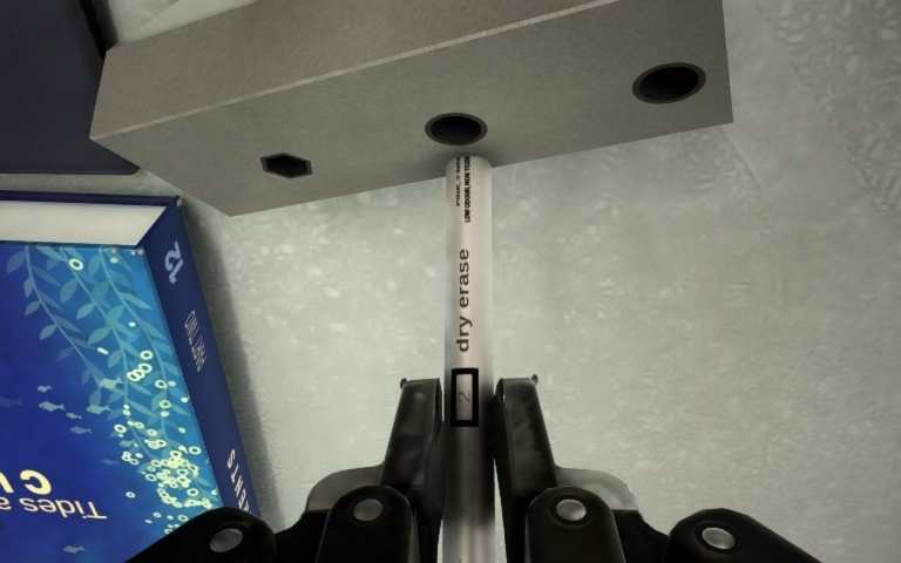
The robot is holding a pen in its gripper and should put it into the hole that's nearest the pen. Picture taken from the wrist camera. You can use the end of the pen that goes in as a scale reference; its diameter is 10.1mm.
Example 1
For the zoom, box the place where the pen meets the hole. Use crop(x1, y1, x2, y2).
crop(330, 60, 570, 300)
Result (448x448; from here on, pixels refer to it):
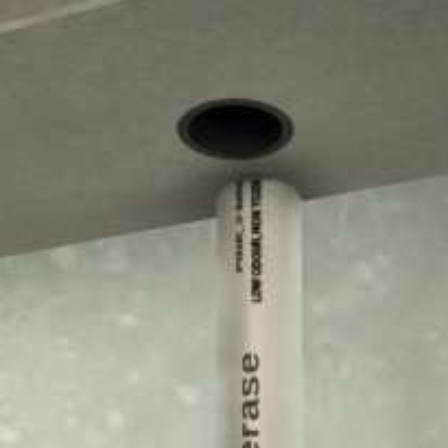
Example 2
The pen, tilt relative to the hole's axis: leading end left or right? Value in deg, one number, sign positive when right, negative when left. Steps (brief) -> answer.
Leading end at (258, 194)
20 mm back along its center line: (258, 348)
If it were straight, that would be at (257, 348)
The difference has a component of 1.2 px right
At about 8.56 px/mm, that's 1.2 / 8.56 = 0.1 mm
Its tail end leans asin(0.1 / 20) = 0° that way
Answer: 0
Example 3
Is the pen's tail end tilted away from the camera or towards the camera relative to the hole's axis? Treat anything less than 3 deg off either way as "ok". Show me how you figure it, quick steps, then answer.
Leading end at (258, 194)
20 mm back along its center line: (258, 348)
If it were straight, that would be at (257, 348)
The difference has a component of 0.9 px away from the camera
At about 3.11 px/mm, that's 0.9 / 3.11 = 0.3 mm
Its tail end leans asin(0.3 / 20) = 1° that way, so its leading end points towards the camera
Answer: ok
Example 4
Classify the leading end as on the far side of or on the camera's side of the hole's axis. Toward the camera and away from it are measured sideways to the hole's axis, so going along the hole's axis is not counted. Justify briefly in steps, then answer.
Leading end at (258, 194), hole at (235, 130)
Gap along the axis ≈ 2.0 mm
Pushed straight in, it lands at (258, 179)
Its miss has a component of 49.2 px away from the camera
Scale that way ≈ 4.28 px/mm
Offset = 49.2 / 4.28 = 11.5 mm
Answer: Far side
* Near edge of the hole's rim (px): (235, 104)
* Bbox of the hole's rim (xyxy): [188, 104, 283, 154]
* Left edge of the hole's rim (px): (187, 130)
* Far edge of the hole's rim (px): (235, 154)
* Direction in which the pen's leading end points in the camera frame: [0.01, -0.95, 0.30]
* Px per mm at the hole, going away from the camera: 4.6
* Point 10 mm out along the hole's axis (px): (234, 209)
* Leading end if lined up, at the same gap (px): (235, 146)
